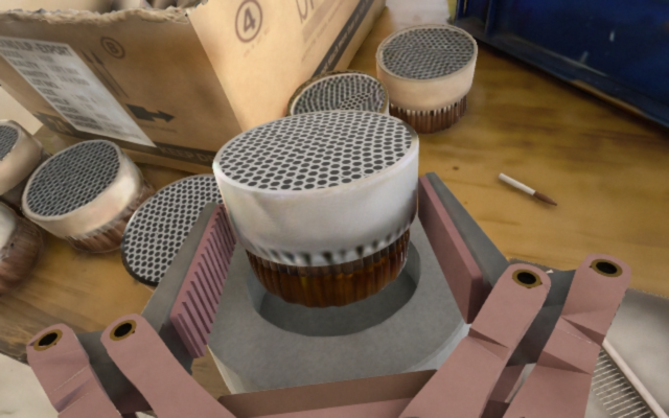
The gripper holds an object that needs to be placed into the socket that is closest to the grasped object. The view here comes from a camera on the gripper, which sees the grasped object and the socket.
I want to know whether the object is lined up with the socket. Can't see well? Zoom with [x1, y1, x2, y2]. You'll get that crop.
[190, 90, 500, 400]
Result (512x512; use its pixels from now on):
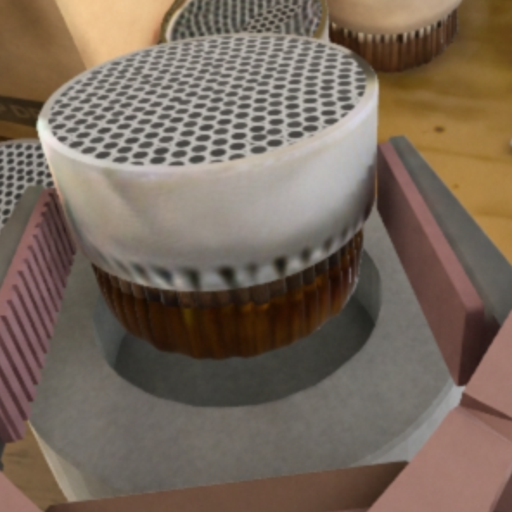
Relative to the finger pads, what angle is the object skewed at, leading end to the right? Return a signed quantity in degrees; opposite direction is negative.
-1
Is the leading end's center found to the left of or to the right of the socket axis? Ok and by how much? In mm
left, 0.2 mm
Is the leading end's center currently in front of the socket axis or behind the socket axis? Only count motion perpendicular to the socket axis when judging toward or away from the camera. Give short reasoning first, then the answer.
Leading end at [231, 264], socket at [236, 288]
Gap along the axis ≈ 2.5 mm
Pushed straight in, it lands at [232, 270]
Its miss has a component of 18.2 px away from the viewer
Scale that way ≈ 2.19 px/mm
Offset = 18.2 / 2.19 = 8.3 mm
Final answer: behind
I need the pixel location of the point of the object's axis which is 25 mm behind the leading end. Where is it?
[221, 193]
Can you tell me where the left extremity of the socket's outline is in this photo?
[93, 312]
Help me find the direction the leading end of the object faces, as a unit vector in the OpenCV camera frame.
[0.11, 0.83, 0.54]
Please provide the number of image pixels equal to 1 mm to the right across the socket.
3.5
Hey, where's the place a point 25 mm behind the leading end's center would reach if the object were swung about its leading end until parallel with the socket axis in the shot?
[219, 193]
